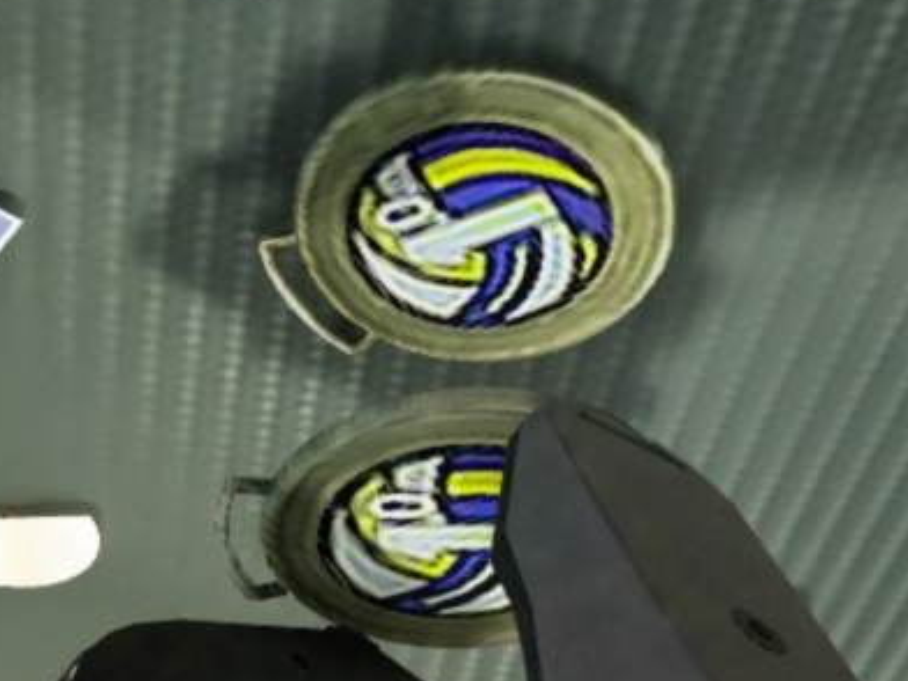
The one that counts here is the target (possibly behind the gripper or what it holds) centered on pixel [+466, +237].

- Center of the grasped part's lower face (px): [446, 521]
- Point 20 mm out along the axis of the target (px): [466, 374]
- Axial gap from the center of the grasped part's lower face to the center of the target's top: 30 mm
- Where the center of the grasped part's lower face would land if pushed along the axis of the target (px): [448, 308]
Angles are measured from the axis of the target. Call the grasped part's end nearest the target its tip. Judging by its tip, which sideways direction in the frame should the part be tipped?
Right
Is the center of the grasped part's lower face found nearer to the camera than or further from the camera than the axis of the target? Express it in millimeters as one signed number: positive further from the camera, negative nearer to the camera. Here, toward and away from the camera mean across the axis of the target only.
+10
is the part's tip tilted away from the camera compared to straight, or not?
no
